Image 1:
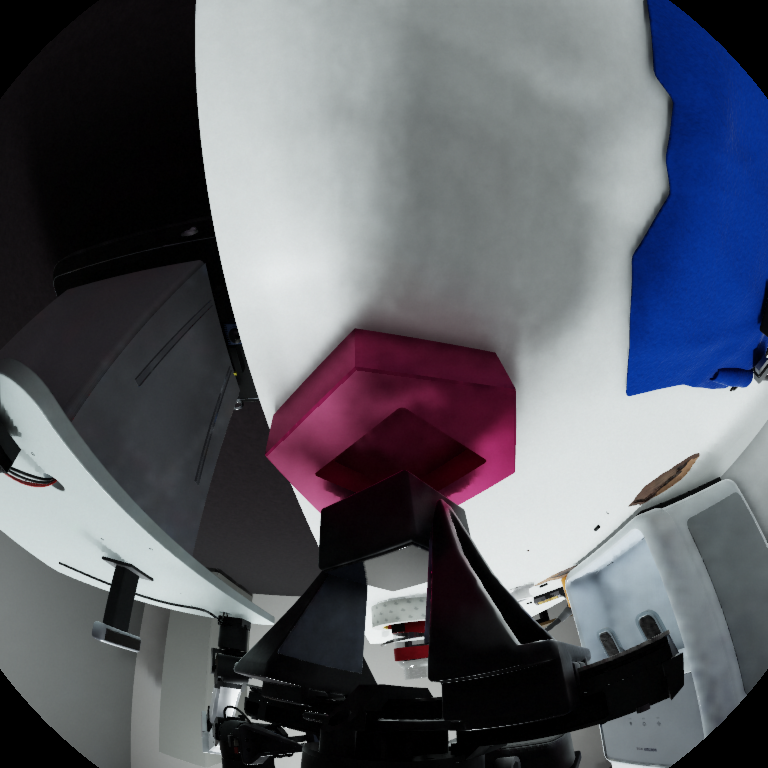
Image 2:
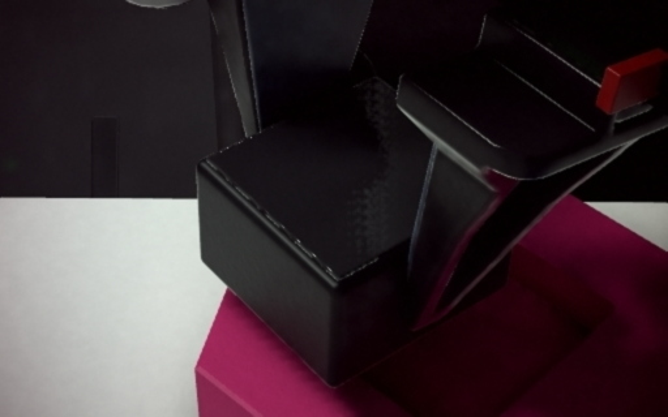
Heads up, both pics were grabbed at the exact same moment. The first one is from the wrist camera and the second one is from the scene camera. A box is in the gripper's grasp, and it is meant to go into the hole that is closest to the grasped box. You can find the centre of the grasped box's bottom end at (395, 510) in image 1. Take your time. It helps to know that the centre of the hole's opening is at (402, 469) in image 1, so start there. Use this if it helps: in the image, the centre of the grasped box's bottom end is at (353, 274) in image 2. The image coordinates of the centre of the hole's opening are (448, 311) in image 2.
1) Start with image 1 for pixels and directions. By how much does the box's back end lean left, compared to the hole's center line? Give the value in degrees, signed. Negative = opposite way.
+1
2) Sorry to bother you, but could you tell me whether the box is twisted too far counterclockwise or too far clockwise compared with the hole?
Clockwise
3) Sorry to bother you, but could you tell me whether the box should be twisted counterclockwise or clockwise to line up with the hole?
Counterclockwise
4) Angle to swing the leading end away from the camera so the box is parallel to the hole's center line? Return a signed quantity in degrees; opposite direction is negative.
-1
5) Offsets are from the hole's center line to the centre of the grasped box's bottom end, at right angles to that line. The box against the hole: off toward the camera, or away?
away
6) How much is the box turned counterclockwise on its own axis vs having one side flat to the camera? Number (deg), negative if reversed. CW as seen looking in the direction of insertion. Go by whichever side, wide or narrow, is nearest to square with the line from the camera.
+35
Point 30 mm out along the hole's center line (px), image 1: (411, 533)
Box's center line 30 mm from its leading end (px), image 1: (400, 570)
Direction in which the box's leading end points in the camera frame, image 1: [-0.06, -0.63, 0.77]
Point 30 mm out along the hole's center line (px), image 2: (457, 215)
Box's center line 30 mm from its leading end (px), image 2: (358, 172)
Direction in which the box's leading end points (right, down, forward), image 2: [-0.03, 0.73, 0.68]
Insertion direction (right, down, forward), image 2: [-0.01, 0.72, 0.69]
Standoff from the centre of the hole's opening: 8.1 mm
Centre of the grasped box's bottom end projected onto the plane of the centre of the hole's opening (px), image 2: (352, 299)
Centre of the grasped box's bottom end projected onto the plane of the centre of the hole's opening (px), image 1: (393, 495)
